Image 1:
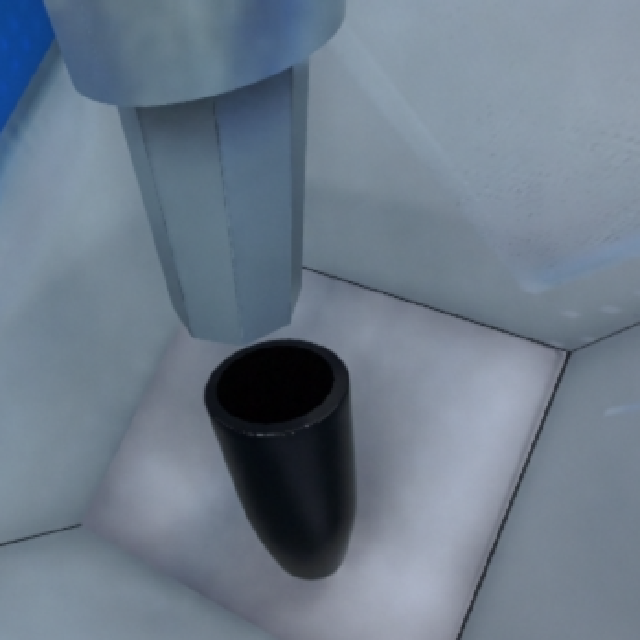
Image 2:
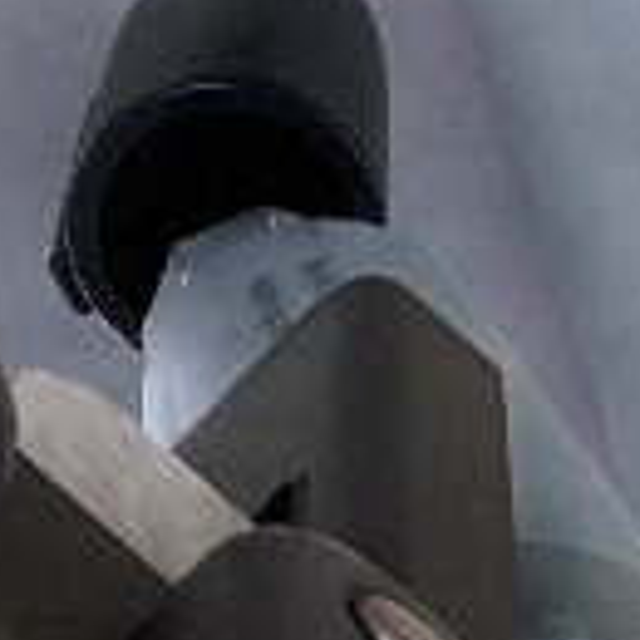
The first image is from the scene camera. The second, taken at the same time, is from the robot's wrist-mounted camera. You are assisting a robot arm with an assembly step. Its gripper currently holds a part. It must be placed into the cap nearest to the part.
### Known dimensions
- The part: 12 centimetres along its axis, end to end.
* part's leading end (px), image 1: (235, 297)
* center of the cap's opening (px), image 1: (272, 381)
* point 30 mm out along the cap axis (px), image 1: (232, 191)
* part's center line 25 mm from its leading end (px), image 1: (209, 91)
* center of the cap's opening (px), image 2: (226, 231)
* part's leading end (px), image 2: (267, 330)
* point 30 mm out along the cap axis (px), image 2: (198, 417)
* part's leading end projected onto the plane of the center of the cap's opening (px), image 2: (279, 225)
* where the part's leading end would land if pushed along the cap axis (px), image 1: (259, 396)

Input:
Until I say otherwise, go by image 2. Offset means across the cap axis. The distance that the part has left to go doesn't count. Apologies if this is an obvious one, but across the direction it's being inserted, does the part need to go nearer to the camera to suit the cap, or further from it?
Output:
further

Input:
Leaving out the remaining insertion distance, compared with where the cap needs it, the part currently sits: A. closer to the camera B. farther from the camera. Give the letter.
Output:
A

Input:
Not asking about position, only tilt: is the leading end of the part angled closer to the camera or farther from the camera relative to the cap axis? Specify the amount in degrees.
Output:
farther, 15 degrees

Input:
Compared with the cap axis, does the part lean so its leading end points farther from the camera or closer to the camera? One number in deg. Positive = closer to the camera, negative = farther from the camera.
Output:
-15

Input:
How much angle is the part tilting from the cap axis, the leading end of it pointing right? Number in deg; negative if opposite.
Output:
-5

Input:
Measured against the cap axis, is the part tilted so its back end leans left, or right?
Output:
right

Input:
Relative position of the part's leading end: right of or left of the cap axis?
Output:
right

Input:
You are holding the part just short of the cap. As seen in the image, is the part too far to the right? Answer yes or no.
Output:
Yes
